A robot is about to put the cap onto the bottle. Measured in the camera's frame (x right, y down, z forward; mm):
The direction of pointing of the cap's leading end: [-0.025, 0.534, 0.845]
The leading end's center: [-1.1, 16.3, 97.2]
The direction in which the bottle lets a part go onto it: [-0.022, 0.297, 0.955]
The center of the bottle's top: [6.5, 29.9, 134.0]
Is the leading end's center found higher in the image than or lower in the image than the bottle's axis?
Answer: Higher

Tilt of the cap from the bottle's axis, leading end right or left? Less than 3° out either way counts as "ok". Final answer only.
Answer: ok

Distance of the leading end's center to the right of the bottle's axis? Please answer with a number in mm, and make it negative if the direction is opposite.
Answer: -8.5

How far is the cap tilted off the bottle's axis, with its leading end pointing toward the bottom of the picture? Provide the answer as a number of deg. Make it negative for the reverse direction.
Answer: 15
